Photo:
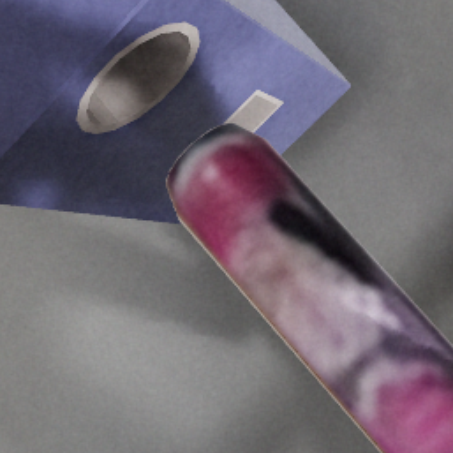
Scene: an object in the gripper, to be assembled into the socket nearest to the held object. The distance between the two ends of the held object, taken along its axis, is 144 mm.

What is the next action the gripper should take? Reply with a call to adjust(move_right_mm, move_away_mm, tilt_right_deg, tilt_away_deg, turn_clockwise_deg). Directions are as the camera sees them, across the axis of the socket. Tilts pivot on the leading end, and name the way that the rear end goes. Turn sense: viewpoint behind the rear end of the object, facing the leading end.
adjust(0.1, -0.2, -2, 0, 0)
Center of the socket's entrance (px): [139, 79]
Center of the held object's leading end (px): [200, 155]
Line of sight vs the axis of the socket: 62.5 degrees
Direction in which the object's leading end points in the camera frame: [-0.65, -0.73, 0.21]
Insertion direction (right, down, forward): [-0.63, -0.75, 0.22]
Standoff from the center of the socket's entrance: 15 mm
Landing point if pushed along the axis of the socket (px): [139, 80]
